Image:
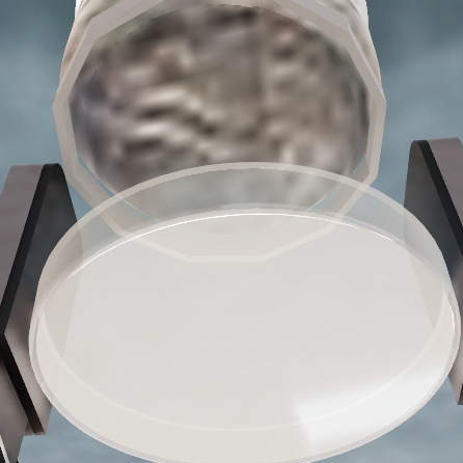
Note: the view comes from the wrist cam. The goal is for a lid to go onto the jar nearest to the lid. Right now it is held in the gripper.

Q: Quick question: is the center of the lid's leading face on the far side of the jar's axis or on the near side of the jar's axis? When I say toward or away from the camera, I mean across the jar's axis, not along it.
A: far side
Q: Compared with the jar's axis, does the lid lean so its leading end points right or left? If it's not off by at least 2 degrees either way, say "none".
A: none
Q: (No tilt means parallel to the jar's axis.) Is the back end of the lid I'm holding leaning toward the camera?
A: No.
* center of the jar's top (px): (222, 142)
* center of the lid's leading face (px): (246, 321)
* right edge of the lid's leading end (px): (446, 314)
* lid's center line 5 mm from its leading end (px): (247, 348)
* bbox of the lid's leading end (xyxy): [37, 162, 449, 431]
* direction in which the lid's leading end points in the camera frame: [-0.06, -0.71, 0.70]
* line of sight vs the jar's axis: 33.7 degrees
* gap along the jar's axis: 26.0 mm
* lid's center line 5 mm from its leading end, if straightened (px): (246, 347)
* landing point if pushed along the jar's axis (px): (243, 208)
